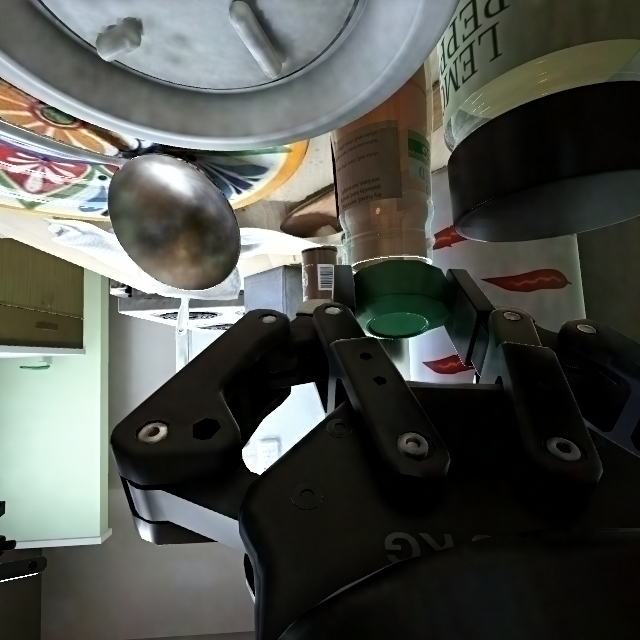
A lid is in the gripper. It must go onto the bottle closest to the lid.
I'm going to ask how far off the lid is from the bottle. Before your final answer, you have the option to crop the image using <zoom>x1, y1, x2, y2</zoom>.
<zoom>300, 210, 450, 360</zoom>
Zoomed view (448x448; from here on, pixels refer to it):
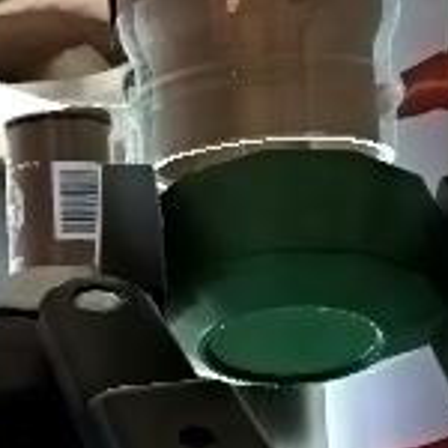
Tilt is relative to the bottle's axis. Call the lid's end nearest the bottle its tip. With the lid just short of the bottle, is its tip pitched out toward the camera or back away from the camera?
Back away from the camera
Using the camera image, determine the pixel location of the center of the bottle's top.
(267, 168)
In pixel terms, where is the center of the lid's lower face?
(285, 232)
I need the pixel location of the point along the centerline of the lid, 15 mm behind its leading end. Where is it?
(291, 331)
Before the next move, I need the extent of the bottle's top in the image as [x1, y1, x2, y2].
[140, 136, 399, 194]
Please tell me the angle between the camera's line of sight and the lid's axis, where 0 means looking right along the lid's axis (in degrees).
59 degrees
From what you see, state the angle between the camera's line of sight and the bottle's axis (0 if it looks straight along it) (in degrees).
78 degrees
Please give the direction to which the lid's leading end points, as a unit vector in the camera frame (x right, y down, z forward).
[0.03, -0.90, 0.44]
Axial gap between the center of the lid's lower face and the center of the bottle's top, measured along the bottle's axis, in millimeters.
9.1 mm
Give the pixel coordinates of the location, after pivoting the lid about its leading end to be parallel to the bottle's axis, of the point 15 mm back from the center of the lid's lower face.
(292, 342)
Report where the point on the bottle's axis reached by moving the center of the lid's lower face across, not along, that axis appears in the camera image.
(271, 233)
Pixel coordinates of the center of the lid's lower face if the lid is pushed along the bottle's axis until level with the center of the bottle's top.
(280, 167)
